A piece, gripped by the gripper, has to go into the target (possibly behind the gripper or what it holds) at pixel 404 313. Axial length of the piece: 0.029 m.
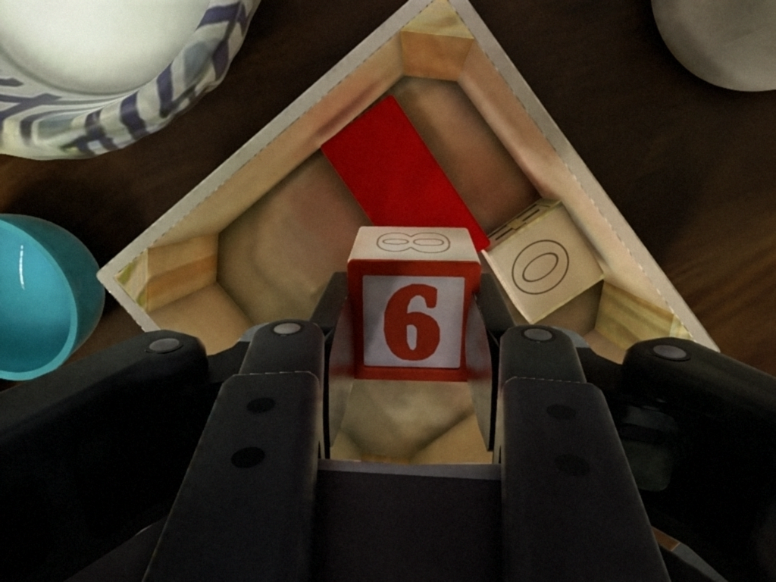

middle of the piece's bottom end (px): (412, 278)
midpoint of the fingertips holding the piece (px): (413, 308)
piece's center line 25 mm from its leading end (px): (411, 315)
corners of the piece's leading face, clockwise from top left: (359, 225), (468, 226), (462, 327), (361, 325)
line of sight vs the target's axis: 14°
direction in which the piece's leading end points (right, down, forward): [0.05, -0.36, 0.93]
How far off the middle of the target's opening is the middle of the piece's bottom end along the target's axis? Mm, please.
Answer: Unclear from nearly end-on: roughly 0 to 13 mm. A side view would settle it.
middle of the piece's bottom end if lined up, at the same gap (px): (404, 321)
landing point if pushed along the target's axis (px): (412, 272)
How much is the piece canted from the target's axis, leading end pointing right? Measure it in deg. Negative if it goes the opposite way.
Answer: 0
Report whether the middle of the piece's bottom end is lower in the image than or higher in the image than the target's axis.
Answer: higher
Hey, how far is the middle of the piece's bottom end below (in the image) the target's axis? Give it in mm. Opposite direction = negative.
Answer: -12.2
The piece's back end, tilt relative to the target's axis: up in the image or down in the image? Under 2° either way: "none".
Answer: down
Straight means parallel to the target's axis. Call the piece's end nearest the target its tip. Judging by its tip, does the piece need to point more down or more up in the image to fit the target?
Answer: down
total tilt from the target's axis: 10°
